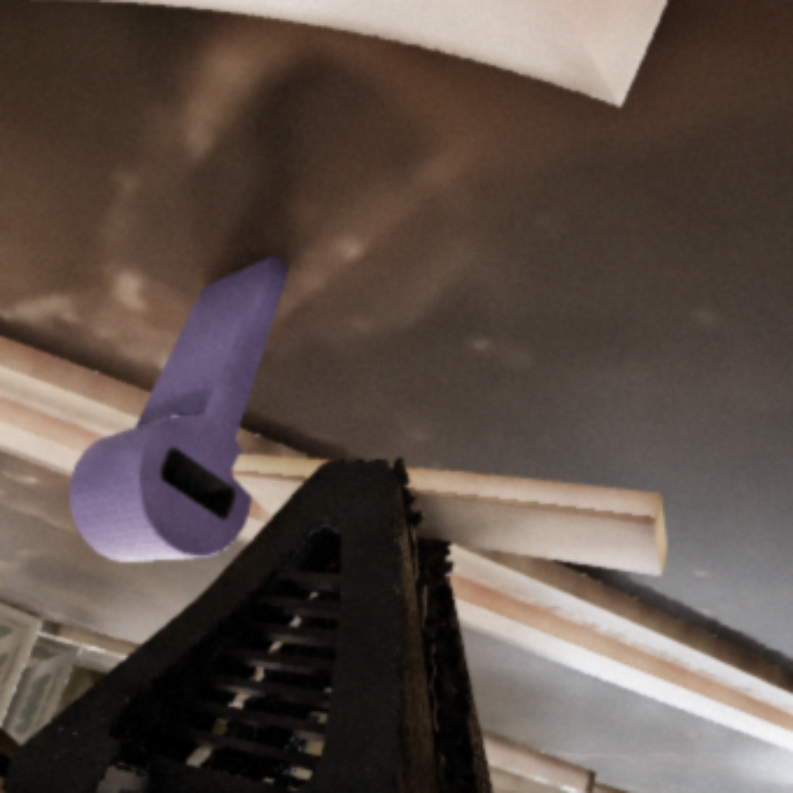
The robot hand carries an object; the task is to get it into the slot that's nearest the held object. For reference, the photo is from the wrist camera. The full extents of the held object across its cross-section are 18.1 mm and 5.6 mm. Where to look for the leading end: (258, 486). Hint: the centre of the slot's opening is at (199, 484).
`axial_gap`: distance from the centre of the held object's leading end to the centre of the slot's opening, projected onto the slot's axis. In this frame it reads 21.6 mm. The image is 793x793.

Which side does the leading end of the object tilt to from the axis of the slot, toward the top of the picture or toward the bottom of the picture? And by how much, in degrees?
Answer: 12° up
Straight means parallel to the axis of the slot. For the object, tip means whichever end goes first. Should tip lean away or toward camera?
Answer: away
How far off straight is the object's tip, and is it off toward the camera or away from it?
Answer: 6°, toward the camera
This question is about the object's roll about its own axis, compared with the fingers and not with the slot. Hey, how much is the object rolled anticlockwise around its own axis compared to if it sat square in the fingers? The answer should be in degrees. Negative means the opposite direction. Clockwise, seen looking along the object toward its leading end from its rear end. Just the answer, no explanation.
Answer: 0
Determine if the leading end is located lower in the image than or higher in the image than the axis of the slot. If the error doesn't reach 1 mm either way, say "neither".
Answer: lower
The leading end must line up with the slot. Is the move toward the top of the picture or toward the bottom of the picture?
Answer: up
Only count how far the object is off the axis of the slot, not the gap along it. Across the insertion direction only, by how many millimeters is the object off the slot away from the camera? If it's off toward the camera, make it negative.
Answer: -2.1 mm
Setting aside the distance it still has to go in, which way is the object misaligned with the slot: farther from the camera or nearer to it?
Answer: Nearer
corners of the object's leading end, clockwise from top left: (241, 450), (284, 497), (274, 519), (229, 473)
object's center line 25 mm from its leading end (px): (361, 498)
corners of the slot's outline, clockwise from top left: (172, 447), (234, 490), (224, 519), (160, 477)
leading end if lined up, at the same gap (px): (263, 472)
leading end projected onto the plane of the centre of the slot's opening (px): (193, 496)
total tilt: 13°
